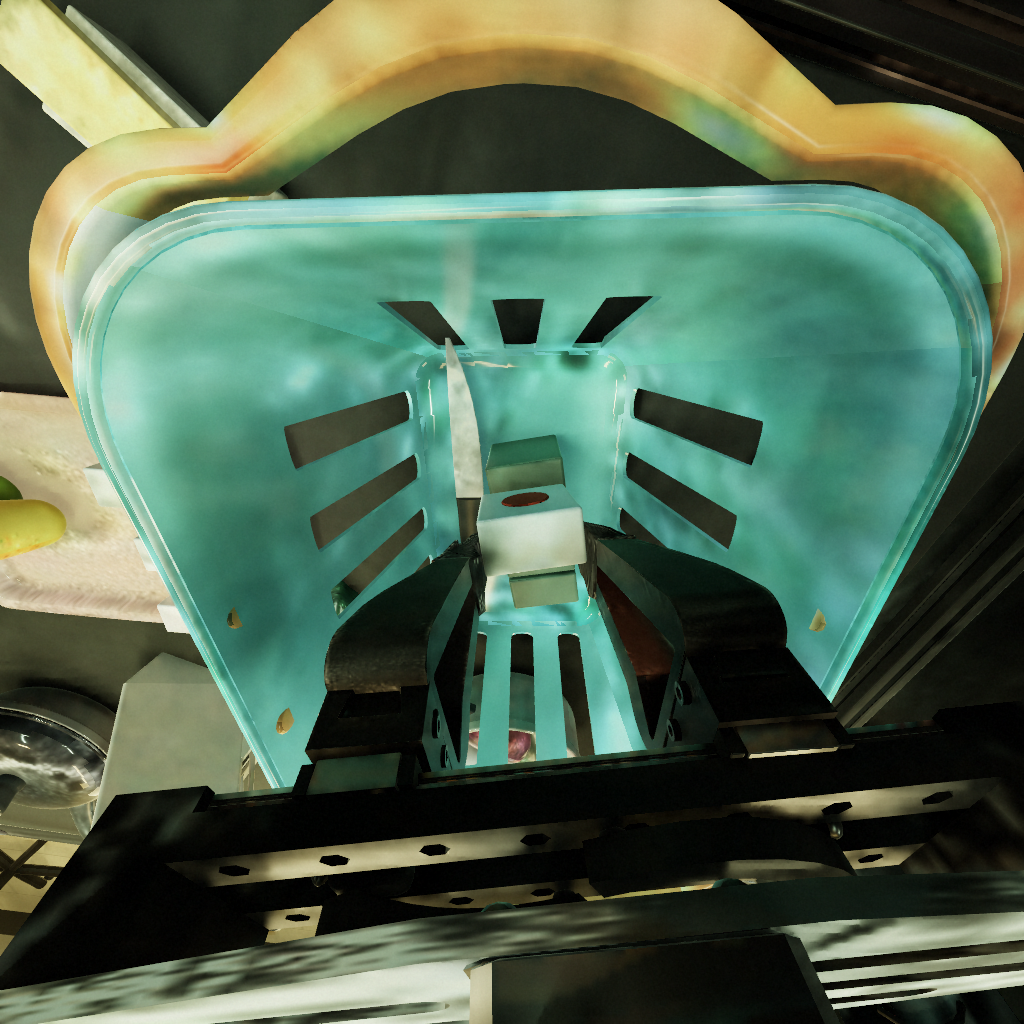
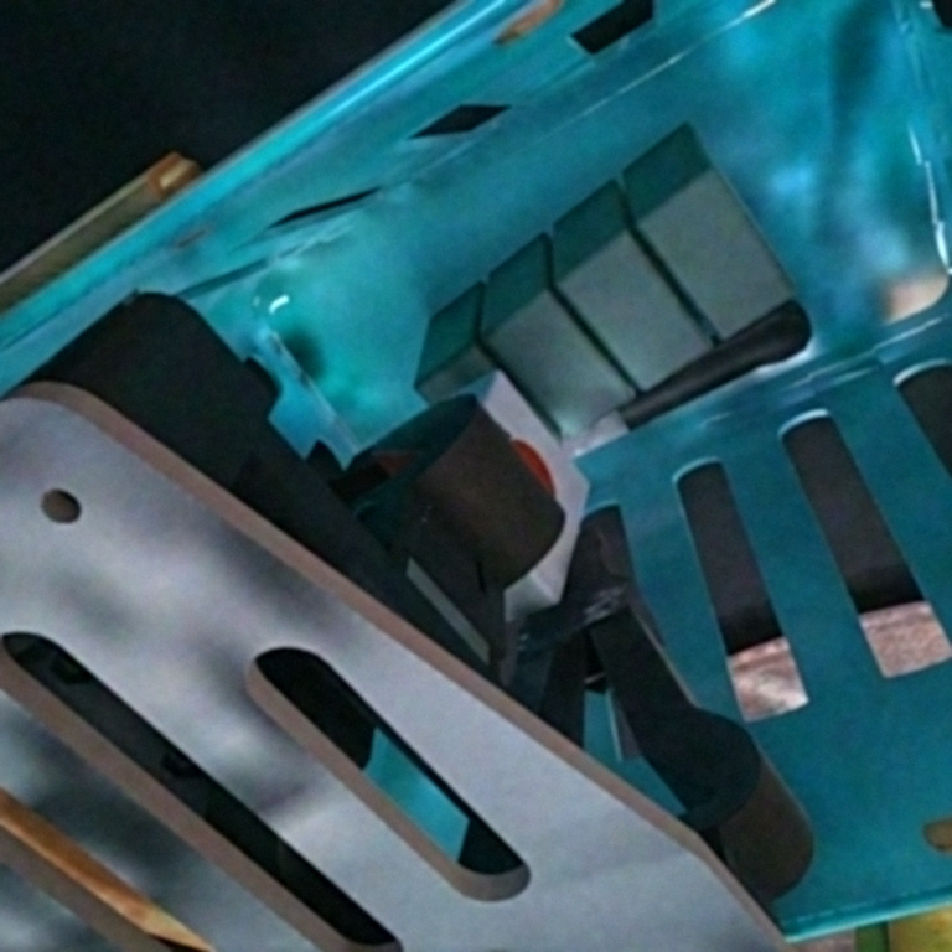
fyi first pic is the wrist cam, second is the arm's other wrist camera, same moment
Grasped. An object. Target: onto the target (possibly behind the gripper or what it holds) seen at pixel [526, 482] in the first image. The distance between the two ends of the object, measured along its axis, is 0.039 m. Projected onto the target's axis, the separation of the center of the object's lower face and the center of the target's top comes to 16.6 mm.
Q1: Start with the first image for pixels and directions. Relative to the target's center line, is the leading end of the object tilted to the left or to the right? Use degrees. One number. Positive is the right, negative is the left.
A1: -4
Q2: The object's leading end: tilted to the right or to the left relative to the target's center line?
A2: left
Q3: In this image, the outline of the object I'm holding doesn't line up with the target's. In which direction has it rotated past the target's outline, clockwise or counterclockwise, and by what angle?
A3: Clockwise, 2°.
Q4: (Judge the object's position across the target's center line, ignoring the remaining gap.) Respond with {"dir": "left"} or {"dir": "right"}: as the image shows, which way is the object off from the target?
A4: {"dir": "left"}
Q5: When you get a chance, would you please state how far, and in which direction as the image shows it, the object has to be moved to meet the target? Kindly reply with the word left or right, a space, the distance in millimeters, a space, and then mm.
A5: right 0.8 mm
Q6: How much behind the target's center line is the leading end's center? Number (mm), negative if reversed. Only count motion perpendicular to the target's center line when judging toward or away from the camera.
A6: +6.5
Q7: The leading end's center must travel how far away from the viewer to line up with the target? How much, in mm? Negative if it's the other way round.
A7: -6.5
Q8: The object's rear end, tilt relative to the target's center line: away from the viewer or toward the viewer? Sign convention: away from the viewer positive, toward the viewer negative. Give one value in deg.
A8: -11
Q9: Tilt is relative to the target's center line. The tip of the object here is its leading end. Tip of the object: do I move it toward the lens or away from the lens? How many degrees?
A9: Toward the lens, 11°
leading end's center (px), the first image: (525, 511)
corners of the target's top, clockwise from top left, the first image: (484, 468), (562, 456), (567, 496), (492, 507)
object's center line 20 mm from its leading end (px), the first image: (528, 525)
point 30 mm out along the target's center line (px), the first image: (526, 512)
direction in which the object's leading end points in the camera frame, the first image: [-0.03, -0.27, 0.96]
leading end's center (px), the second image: (511, 445)
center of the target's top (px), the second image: (488, 417)
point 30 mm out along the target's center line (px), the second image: (481, 489)
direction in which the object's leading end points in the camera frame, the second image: [0.25, -0.59, 0.77]
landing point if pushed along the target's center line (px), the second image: (513, 407)
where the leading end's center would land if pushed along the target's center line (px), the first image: (524, 495)
